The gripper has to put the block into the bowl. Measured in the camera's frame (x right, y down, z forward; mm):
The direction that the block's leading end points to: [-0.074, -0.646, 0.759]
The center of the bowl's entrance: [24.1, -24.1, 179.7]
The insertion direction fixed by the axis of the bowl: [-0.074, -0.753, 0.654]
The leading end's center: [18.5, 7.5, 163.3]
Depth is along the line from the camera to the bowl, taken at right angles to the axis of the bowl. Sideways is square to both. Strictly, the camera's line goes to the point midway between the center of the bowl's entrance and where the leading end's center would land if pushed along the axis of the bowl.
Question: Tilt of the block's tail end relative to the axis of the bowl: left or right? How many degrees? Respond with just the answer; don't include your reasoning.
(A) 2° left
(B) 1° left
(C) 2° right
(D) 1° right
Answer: C
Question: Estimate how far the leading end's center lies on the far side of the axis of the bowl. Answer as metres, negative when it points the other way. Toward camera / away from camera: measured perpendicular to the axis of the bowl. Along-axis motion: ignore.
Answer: +0.006
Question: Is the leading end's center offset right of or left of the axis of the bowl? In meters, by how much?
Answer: Left, 0.010 m
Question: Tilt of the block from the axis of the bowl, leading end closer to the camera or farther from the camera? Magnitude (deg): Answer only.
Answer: Farther, 8°
